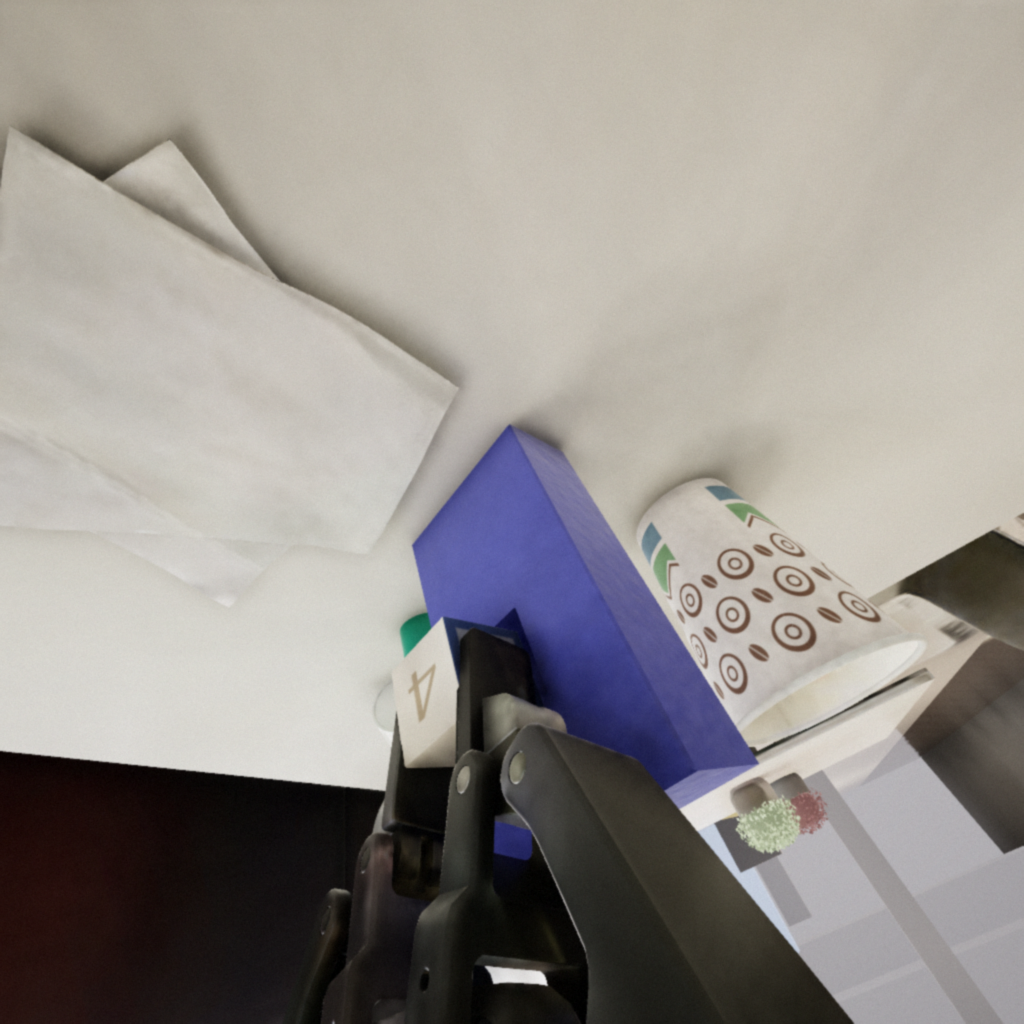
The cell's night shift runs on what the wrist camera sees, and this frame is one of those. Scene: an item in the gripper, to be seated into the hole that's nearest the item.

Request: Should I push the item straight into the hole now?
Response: No. Shift the item 7 mm up in the image and 3 mm away from the camera. Then slide it straight in.
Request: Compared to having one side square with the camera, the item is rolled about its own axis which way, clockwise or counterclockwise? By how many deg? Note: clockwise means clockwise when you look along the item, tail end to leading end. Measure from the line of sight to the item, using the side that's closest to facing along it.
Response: 33 degrees counterclockwise
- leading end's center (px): [503, 697]
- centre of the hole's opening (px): [500, 673]
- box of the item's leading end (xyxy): [466, 630, 549, 767]
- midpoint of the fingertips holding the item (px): [461, 675]
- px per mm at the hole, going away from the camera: 2.0
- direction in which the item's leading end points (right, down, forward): [0.74, 0.30, 0.60]
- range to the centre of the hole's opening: 16.9 cm
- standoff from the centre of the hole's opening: 1 mm
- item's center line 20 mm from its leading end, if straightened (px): [452, 694]
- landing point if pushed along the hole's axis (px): [505, 697]
